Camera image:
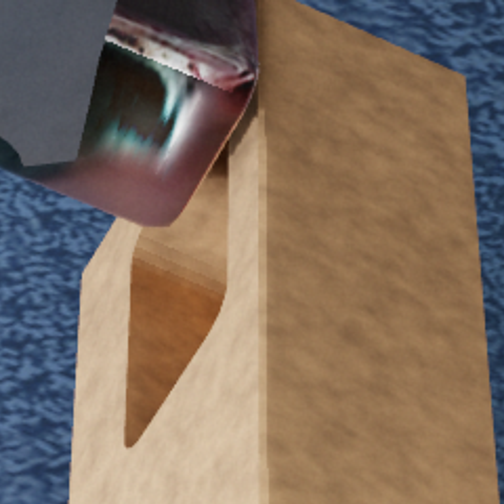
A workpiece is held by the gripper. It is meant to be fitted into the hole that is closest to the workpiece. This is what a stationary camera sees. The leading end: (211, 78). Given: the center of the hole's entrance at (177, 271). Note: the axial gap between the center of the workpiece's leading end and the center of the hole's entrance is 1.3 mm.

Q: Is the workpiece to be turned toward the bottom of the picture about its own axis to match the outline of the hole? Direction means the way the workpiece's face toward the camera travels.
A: Yes
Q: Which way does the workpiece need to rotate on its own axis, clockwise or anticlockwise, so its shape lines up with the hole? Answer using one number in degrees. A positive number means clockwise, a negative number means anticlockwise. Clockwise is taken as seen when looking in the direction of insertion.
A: 2.0
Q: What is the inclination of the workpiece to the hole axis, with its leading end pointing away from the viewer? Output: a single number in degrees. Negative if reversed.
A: 0.7
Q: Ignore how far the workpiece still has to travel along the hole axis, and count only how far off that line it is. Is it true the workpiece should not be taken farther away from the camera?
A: Yes
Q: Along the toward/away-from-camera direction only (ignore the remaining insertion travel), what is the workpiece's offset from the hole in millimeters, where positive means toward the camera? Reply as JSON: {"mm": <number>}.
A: {"mm": -12.6}
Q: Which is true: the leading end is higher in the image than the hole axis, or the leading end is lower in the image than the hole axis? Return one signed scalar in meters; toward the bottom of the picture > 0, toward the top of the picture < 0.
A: -0.0174
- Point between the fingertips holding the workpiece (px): (41, 48)
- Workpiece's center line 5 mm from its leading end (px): (163, 57)
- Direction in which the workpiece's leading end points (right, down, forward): [0.92, 0.35, 0.19]
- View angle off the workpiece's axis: 75.2°
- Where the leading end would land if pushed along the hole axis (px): (223, 83)
